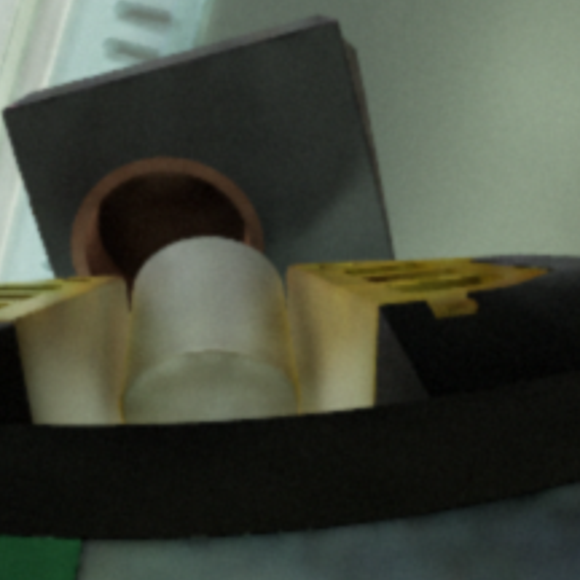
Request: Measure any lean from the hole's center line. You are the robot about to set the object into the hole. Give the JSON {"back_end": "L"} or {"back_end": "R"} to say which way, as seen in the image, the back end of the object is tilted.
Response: {"back_end": "R"}
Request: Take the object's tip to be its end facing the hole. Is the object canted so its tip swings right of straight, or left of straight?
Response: Left
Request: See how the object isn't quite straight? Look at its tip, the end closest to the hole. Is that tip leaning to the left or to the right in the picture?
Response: Left
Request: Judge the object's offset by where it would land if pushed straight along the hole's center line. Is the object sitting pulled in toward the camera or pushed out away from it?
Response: Pushed out away from the camera, 5 mm.
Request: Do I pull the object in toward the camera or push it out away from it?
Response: Pull it in toward the camera, 5 mm.
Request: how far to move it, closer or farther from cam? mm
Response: closer, 5 mm
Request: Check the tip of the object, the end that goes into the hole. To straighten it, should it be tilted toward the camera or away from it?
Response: Away from it
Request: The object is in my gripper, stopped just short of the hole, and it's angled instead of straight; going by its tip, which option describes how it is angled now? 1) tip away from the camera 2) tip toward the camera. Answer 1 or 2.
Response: 2
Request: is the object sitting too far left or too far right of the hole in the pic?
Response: too far right
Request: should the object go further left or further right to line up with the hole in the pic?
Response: further left
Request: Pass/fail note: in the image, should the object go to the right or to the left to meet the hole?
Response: To the left
